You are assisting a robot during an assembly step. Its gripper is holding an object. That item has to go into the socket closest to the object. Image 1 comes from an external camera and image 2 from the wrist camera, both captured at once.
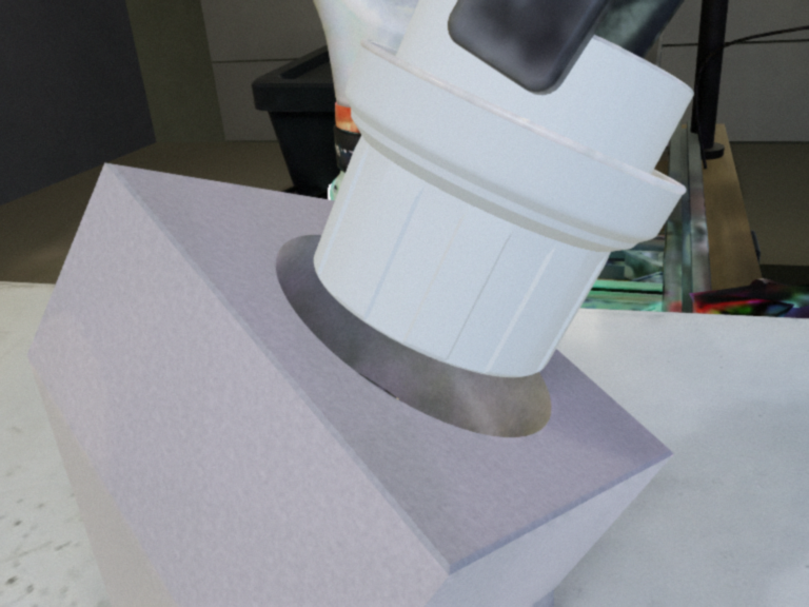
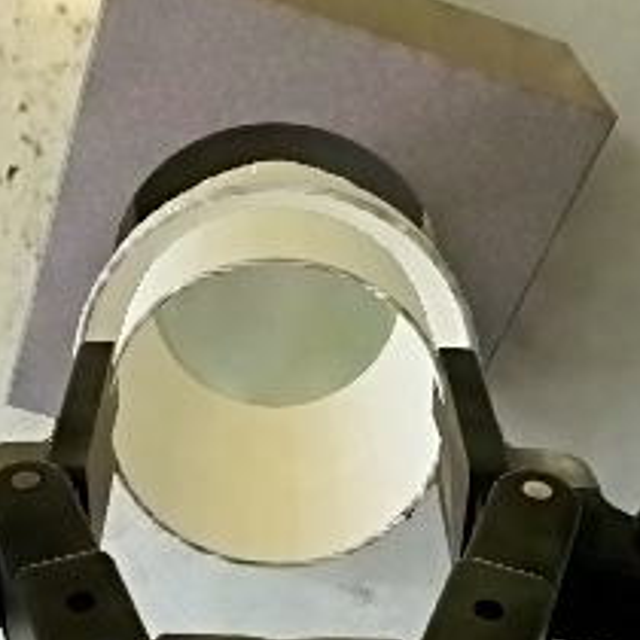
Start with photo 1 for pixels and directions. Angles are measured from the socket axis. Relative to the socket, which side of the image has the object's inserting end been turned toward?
Right
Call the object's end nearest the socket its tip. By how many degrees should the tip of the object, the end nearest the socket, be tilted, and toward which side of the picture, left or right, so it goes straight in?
7° to the left
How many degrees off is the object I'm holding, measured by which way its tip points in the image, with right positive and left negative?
7°
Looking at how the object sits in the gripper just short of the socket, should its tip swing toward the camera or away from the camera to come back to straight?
Its tip should swing 3° away from the camera.
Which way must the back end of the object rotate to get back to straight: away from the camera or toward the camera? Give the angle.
Toward the camera, 3°
